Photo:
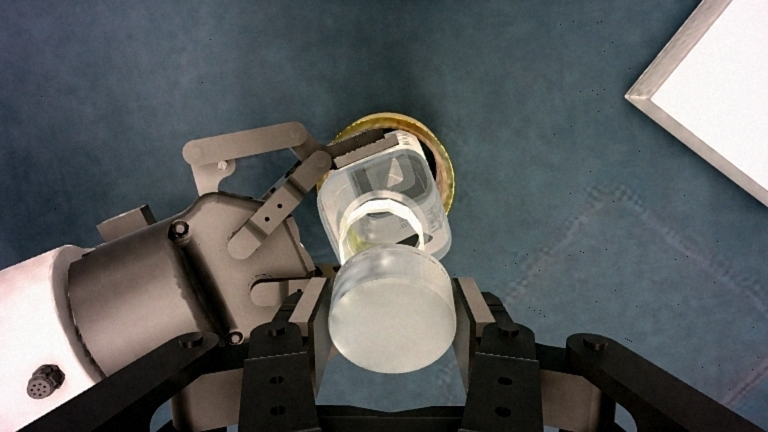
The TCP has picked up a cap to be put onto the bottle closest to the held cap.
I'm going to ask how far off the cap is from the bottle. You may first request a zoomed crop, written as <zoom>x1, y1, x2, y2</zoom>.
<zoom>320, 190, 520, 390</zoom>
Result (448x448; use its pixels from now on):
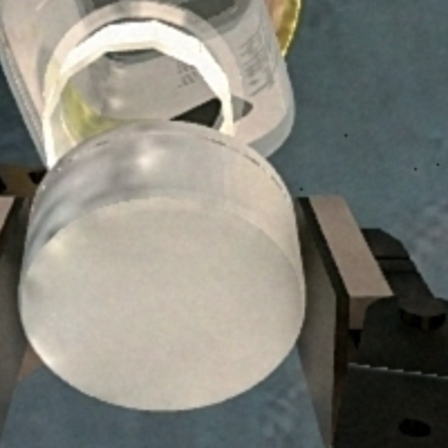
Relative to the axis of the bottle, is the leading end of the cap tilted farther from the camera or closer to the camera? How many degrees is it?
Closer, 14°
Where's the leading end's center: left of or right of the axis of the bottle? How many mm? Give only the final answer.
Right, 4.9 mm
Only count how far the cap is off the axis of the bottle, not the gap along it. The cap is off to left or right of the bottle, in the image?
Right
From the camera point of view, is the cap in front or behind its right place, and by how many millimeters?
Behind, 5.3 mm
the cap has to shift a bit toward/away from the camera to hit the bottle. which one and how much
toward, 5.3 mm
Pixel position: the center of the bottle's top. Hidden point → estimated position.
(138, 133)
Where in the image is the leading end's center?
(162, 230)
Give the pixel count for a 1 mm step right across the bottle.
5.6
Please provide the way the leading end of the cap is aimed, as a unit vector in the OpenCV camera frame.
[0.02, -0.48, 0.87]
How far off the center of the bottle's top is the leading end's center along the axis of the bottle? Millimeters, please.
29.0 mm
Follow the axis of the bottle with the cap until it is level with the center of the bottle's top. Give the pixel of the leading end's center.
(163, 162)
